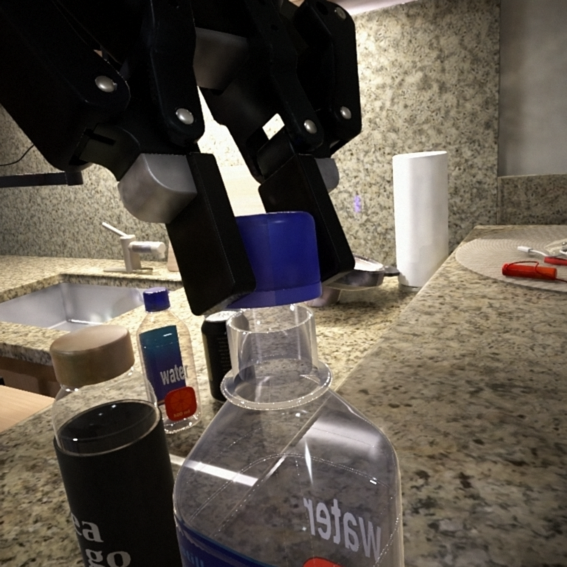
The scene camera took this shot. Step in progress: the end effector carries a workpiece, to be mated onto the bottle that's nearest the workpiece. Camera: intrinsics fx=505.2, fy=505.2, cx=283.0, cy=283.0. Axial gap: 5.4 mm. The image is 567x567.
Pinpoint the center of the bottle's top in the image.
[270, 317]
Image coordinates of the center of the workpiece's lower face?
[267, 299]
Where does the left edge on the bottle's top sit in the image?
[225, 322]
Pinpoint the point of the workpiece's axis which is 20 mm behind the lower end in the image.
[260, 228]
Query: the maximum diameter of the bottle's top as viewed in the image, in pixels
89 px
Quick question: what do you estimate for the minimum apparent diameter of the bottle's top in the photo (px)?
30 px
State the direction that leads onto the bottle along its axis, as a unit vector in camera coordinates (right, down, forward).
[0.10, 0.96, 0.27]
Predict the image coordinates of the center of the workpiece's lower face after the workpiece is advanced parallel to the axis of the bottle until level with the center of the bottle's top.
[269, 317]
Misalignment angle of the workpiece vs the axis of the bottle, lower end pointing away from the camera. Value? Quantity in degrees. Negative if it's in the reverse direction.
-10
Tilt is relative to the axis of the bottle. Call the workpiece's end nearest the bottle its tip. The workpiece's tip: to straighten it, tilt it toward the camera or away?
Away, by 10°.
